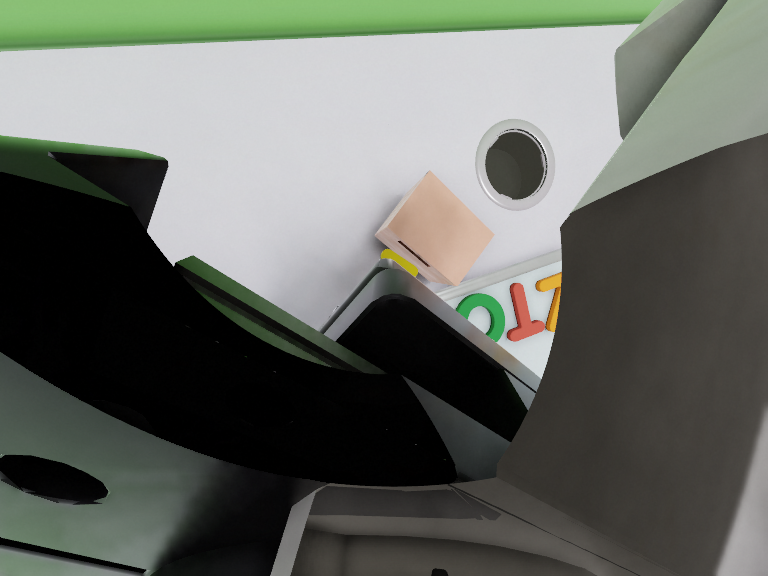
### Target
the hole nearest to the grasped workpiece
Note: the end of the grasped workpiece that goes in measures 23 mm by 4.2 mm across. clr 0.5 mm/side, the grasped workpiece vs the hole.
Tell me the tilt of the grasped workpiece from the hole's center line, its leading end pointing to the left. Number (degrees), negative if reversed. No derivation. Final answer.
4.2

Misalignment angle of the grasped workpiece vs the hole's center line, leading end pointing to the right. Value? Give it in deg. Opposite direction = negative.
-4.2

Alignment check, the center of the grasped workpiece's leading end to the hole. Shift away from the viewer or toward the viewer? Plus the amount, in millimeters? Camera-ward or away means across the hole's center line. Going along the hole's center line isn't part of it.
Can't tell exactly from this view: somewhere between 1.0 mm toward and 10.0 mm away. I'd look again from closer, or from another side.

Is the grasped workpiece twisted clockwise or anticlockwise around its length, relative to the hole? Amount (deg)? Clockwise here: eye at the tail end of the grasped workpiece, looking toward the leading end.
7.1 degrees anticlockwise

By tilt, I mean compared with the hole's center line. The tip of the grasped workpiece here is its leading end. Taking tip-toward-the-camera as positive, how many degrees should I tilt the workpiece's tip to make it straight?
10.6 degrees

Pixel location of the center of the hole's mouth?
[414, 254]

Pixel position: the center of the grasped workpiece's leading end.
[403, 258]

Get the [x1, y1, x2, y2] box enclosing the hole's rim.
[397, 240, 431, 266]

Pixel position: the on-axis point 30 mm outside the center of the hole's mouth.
[383, 295]

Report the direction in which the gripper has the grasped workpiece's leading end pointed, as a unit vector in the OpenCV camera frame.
[0.52, -0.82, 0.23]

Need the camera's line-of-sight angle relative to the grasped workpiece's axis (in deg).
67.5

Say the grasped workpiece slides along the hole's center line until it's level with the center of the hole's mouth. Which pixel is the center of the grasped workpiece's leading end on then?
[410, 248]
